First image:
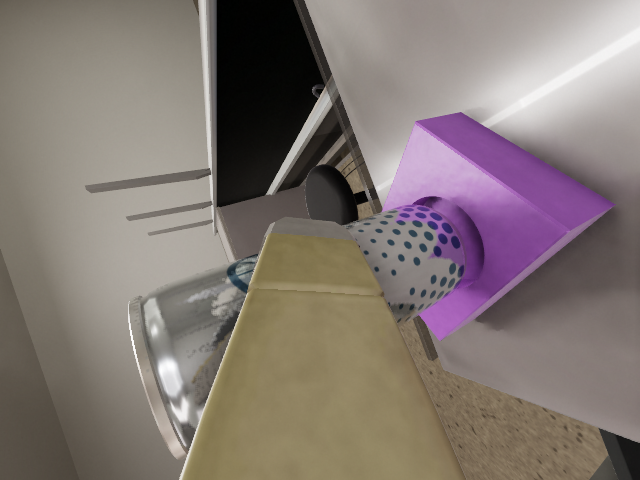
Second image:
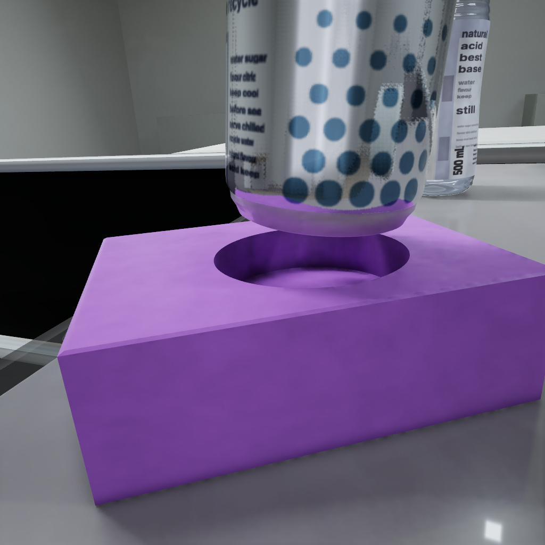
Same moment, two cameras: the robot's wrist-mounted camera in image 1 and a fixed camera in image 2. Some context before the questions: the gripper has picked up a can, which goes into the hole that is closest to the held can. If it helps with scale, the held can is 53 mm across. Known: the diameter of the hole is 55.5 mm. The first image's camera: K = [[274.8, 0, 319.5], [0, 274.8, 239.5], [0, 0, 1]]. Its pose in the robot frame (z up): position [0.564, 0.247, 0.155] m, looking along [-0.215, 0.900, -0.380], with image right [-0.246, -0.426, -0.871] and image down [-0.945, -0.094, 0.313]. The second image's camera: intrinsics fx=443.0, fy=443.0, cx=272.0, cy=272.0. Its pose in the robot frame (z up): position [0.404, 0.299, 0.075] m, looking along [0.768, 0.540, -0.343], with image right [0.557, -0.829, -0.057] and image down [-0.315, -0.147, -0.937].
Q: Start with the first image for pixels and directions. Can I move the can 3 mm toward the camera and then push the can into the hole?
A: No. That move goes the wrong way. Swing the can's rear end 6.1° away from the camera, pivoting on its leading end. Shift the can 3 mm away from the camera. Then push it straight in.
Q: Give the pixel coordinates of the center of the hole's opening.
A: (437, 243)
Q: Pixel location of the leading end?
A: (427, 247)
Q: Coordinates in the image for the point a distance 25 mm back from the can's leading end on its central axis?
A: (395, 262)
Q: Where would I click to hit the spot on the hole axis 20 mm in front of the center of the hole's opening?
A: (411, 254)
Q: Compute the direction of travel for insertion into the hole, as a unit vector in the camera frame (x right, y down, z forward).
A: [0.87, -0.31, 0.38]
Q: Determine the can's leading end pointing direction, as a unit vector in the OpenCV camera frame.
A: [0.83, -0.29, 0.48]
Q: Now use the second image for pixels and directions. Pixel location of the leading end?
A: (319, 214)
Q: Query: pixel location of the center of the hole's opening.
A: (309, 251)
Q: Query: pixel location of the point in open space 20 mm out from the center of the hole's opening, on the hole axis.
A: (307, 182)
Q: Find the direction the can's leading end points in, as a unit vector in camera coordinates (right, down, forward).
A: [-0.05, 0.93, 0.37]
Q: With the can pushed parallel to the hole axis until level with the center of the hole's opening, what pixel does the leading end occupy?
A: (320, 251)
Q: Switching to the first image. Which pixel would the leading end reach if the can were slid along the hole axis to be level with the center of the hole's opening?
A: (441, 241)
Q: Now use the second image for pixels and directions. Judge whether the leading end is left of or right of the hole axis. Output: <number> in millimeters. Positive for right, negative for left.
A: +3
